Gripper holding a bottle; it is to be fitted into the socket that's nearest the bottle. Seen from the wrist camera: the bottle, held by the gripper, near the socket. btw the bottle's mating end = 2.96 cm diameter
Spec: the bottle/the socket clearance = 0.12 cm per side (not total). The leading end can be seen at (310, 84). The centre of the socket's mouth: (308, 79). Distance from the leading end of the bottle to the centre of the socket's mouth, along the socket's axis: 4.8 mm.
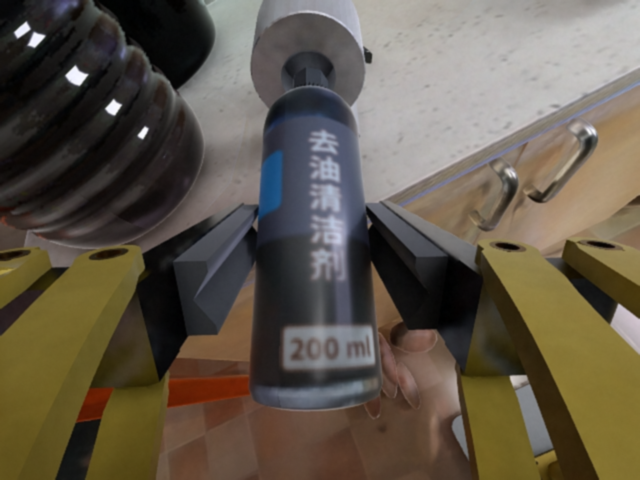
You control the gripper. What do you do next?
Swing the bottle's back end 6° to the near side, pivoting on its leading end. Shift the bottle 1 mm left. Then push it straight in.

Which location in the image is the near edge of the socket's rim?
(308, 49)

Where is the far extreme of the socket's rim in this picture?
(308, 103)

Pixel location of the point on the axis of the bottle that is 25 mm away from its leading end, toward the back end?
(310, 118)

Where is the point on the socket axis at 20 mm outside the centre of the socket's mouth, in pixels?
(308, 102)

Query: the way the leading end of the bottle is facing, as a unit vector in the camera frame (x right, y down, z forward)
[-0.03, -0.94, 0.35]

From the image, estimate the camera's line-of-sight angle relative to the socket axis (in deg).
33

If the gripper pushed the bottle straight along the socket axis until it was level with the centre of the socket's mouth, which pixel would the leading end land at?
(310, 78)

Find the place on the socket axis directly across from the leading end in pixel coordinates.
(308, 84)
